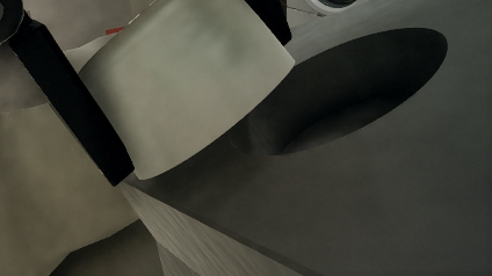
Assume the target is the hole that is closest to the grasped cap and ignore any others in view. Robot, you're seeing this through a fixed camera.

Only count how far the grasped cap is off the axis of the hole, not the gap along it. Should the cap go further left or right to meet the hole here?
right
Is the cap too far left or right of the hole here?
left
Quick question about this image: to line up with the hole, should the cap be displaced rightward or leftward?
It should be displaced rightward.
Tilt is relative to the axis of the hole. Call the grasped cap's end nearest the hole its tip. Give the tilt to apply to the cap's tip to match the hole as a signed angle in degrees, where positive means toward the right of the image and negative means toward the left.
-5°
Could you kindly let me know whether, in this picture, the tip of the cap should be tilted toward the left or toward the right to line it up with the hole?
The tip should be tilted toward the left.
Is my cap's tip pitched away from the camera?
No.
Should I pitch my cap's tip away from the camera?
Yes.
